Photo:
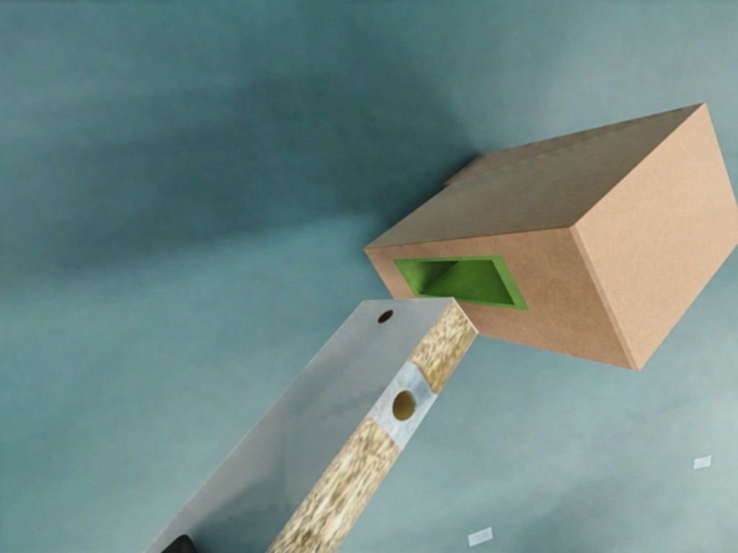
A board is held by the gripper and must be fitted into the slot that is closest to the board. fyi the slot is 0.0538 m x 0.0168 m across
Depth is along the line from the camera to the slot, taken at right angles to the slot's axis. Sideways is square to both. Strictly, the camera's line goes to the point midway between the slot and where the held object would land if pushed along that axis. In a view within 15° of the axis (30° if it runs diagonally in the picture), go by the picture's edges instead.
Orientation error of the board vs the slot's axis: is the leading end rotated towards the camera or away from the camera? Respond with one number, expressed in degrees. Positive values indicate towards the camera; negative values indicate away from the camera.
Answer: -5
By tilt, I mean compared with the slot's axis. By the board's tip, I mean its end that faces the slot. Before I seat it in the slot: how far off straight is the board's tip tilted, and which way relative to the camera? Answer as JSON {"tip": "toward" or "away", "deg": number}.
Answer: {"tip": "away", "deg": 5}
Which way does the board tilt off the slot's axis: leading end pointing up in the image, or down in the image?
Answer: up
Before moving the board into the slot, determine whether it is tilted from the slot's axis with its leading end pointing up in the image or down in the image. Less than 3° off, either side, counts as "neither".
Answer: up
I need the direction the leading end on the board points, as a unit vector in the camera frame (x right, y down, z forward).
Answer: [0.60, -0.67, 0.44]
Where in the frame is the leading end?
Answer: [412, 314]
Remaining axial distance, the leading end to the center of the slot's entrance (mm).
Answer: 15.4 mm
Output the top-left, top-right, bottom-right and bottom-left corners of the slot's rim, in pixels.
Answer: [399, 262], [491, 259], [515, 305], [419, 294]
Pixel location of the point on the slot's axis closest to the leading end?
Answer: [418, 305]
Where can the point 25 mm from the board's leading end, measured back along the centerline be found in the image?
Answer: [372, 366]
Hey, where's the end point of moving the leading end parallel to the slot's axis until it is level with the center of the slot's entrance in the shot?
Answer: [441, 289]
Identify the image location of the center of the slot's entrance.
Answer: [448, 280]
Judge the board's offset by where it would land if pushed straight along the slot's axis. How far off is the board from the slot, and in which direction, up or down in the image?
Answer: 0.9 mm down
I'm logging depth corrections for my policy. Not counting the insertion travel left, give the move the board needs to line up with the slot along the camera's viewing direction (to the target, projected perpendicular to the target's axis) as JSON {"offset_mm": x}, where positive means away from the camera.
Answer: {"offset_mm": -9.2}
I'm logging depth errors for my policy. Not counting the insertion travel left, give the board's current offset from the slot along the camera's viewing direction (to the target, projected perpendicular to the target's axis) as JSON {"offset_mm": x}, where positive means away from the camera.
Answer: {"offset_mm": 9.2}
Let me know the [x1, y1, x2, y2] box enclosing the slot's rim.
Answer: [399, 259, 515, 305]
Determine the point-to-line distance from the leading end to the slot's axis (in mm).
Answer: 9.3
